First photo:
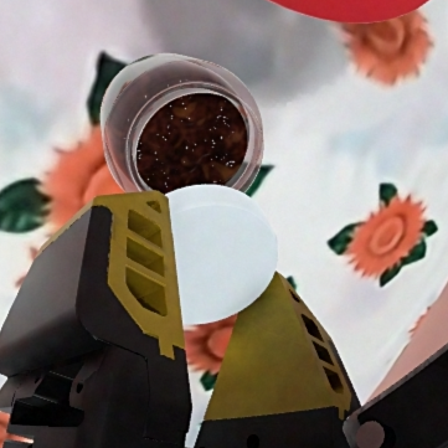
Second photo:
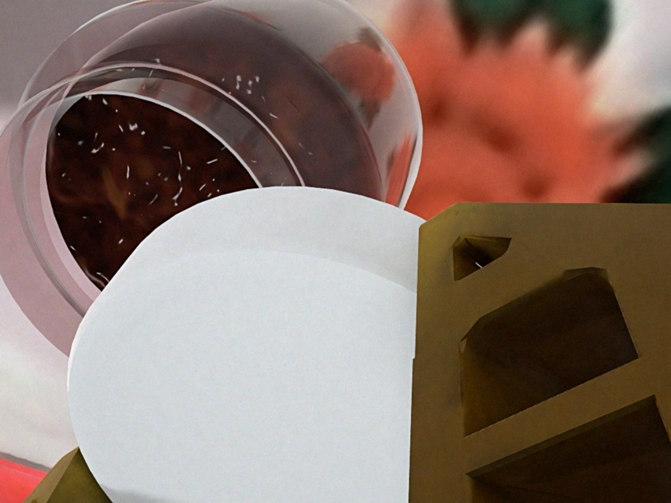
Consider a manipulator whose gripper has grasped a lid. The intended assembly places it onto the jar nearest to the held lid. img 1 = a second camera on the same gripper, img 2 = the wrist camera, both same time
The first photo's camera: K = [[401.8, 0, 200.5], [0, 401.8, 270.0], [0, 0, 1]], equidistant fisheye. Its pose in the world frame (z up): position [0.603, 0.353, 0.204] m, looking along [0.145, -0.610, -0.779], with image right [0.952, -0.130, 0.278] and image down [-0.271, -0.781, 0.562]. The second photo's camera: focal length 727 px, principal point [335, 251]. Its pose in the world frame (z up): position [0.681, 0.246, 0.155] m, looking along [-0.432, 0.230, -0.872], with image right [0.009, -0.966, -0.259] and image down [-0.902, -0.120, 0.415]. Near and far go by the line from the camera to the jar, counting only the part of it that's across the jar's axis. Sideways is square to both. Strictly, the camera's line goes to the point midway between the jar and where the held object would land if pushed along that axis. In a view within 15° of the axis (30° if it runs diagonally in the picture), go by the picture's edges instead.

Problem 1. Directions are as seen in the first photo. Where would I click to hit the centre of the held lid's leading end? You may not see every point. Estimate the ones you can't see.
[198, 252]

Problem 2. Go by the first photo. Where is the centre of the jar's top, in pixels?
[200, 155]

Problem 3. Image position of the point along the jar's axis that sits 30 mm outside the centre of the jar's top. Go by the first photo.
[228, 188]

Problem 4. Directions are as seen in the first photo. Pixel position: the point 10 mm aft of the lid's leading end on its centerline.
[204, 268]

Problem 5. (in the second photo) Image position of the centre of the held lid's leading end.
[316, 391]

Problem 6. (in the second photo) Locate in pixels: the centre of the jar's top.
[131, 254]

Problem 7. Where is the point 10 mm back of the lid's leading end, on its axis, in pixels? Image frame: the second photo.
[297, 449]

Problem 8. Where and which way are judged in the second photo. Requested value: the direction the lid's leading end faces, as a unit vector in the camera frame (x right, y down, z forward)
[0.19, -0.50, 0.85]

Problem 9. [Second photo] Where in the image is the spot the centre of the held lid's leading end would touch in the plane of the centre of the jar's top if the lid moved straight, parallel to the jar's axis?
[342, 338]

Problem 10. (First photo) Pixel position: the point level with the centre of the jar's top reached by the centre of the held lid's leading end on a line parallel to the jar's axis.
[189, 235]

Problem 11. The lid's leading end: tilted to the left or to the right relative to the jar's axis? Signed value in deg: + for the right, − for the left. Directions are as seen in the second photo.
-6

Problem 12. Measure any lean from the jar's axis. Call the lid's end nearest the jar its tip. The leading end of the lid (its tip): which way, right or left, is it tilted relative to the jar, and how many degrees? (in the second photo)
Left, 6°

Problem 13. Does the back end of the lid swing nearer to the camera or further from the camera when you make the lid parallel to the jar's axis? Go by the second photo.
Nearer

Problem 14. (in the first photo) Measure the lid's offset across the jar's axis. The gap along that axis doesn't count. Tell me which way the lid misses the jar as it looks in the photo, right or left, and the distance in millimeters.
Left, 4.4 millimeters

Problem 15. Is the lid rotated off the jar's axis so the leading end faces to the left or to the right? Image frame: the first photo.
Right

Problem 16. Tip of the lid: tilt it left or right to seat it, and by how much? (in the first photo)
Left by 4°
